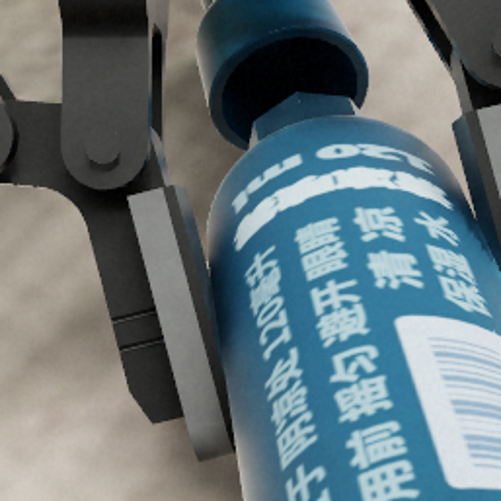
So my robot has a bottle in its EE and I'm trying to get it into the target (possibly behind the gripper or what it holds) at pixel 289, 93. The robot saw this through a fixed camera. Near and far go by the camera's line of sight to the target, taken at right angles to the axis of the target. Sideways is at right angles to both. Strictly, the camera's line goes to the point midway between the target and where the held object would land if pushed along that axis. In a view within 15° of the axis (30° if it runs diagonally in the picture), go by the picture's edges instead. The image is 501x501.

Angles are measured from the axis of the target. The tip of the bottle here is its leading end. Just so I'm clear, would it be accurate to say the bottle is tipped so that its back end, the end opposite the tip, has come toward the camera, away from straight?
Yes
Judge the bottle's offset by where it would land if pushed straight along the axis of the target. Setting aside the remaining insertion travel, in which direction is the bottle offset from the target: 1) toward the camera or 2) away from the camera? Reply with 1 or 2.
2
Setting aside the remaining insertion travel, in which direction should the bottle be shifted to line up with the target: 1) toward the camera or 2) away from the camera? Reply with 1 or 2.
1
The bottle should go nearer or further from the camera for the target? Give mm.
Nearer, 2.3 mm.
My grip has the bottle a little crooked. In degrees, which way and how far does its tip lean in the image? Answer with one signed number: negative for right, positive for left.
-3°
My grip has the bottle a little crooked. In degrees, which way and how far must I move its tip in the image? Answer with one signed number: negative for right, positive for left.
3°
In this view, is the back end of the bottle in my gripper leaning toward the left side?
Yes
